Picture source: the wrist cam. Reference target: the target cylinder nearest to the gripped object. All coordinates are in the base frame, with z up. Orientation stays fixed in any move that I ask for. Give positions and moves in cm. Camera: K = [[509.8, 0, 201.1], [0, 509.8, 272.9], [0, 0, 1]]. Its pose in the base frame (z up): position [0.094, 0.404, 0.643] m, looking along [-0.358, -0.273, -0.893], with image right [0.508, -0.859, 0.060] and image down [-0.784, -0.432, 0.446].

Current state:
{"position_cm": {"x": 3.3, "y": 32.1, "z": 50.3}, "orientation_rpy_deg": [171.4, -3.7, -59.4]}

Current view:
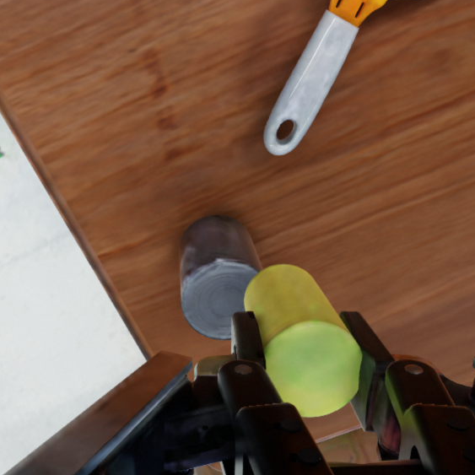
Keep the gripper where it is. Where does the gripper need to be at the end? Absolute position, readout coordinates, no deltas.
{"x": 3.3, "y": 32.1, "z": 50.3}
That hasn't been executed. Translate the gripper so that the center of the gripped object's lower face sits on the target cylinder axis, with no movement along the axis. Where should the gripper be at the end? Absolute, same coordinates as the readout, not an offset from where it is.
{"x": 0.6, "y": 32.5, "z": 50.3}
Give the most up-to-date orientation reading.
[171.4, -3.7, -59.4]
